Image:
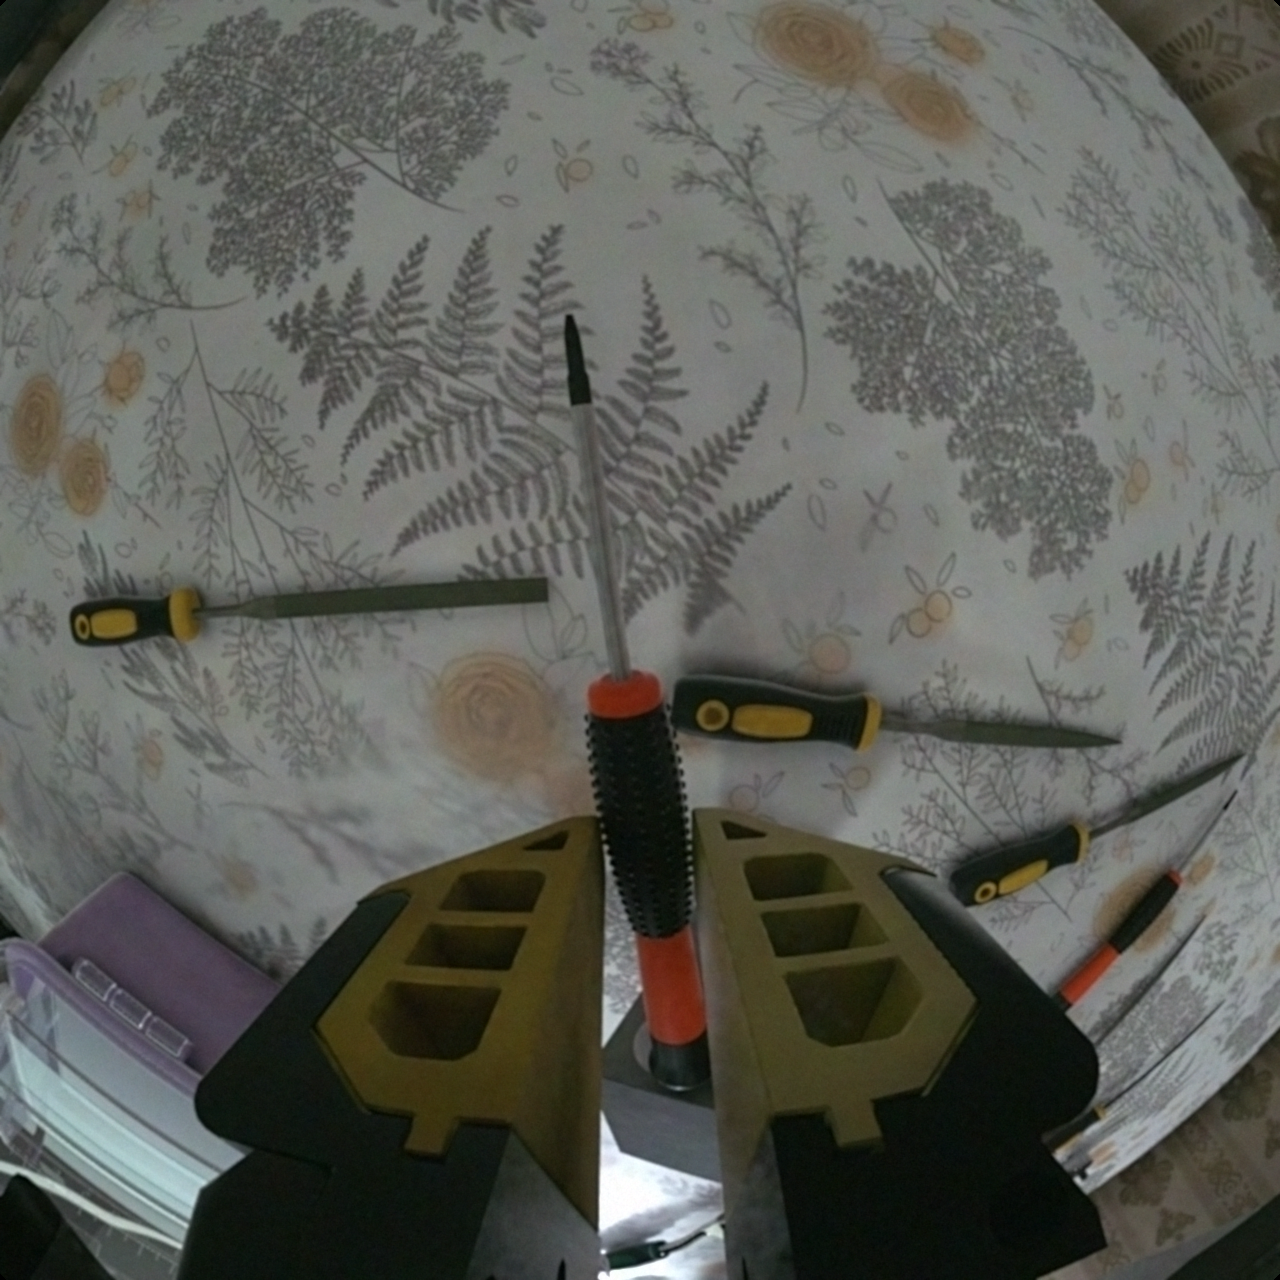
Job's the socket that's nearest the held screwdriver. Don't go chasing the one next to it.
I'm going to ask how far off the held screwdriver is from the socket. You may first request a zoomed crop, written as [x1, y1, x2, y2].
[530, 890, 880, 1240]
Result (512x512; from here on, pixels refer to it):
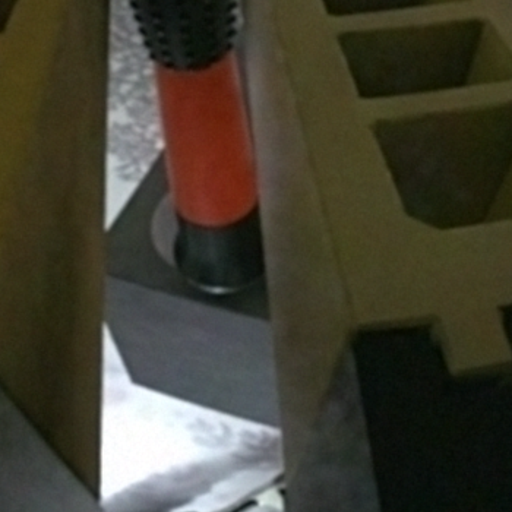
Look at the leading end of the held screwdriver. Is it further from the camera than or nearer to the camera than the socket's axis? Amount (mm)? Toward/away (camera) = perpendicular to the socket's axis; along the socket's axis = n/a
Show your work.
Leading end at (225, 253), socket at (224, 220)
Gap along the axis ≈ 2.1 mm
Pushed straight in, it lands at (227, 260)
Its miss has a component of 39.5 px nearer to the camera
Scale that way ≈ 4.7 px/mm
Offset = 39.5 / 4.7 = 8.4 mm
=> 8.4 mm nearer
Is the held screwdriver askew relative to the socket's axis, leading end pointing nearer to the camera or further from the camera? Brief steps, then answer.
If it were straight, the held screwdriver would be seen about 36° from end-on
It's seen about 33° from end-on
Its tail end leans 36 - 33 = 3° nearer to the camera, so its leading end points further from the camera
=> Further
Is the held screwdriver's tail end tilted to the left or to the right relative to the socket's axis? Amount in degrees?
2° right
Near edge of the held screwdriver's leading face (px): (234, 293)
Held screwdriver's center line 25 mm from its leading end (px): (209, 159)
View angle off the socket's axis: 38°
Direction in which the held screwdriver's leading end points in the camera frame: [0.13, 0.94, 0.31]
